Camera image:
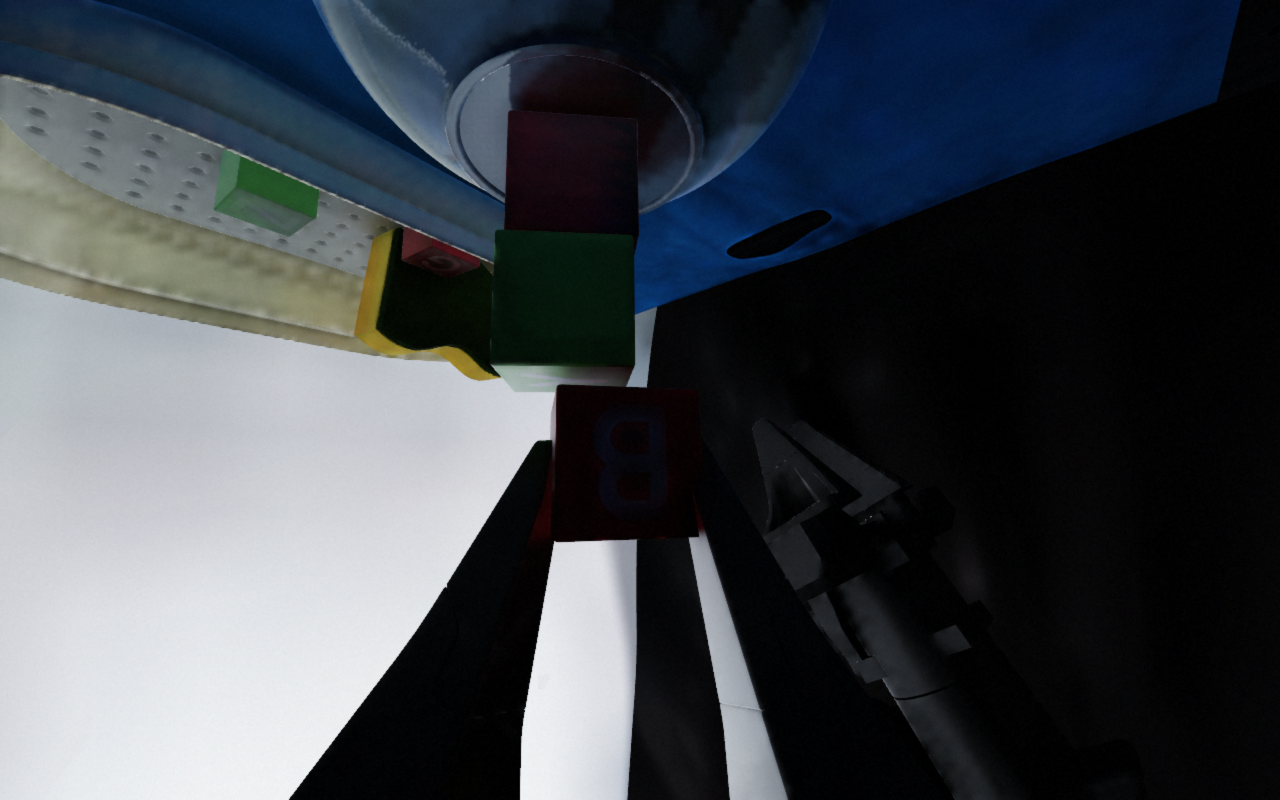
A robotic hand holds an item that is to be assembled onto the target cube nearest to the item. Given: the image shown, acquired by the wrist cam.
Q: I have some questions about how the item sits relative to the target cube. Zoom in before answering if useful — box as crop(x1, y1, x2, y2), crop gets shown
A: crop(340, 150, 800, 610)
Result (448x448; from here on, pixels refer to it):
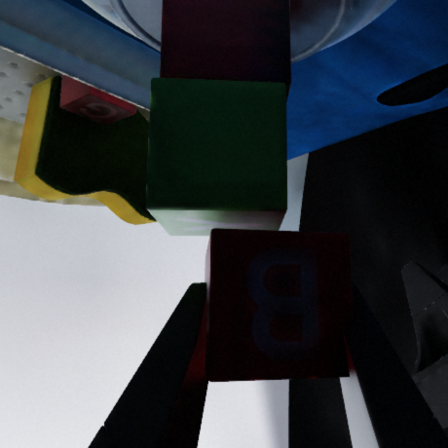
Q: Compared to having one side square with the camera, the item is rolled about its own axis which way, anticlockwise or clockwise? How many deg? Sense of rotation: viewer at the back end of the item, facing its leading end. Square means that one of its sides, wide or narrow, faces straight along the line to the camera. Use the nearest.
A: Clockwise, 10°
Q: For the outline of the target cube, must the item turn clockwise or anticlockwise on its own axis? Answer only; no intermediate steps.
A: Anticlockwise
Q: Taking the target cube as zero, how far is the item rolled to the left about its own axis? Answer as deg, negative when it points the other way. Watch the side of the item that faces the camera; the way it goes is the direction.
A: -7
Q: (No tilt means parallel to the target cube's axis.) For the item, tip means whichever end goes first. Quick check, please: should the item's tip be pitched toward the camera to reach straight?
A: Yes
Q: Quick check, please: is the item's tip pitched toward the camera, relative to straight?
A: No
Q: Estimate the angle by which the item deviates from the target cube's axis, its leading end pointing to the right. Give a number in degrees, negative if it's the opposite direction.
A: 0
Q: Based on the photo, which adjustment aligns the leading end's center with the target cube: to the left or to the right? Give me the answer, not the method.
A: Left
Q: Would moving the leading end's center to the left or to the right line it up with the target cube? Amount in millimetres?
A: Left, 11.8 mm
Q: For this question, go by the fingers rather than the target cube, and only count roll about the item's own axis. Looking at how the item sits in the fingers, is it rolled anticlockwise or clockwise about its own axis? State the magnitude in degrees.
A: Clockwise, 12°
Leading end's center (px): [270, 244]
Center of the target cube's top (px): [220, 225]
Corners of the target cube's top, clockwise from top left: [143, 209], [288, 210], [278, 237], [167, 236]
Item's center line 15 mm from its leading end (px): [270, 308]
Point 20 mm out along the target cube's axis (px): [219, 310]
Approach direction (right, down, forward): [-0.01, -0.99, 0.17]
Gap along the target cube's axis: 4.7 mm
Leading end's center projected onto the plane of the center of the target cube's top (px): [270, 225]
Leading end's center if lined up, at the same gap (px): [220, 244]
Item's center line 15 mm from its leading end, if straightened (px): [270, 308]
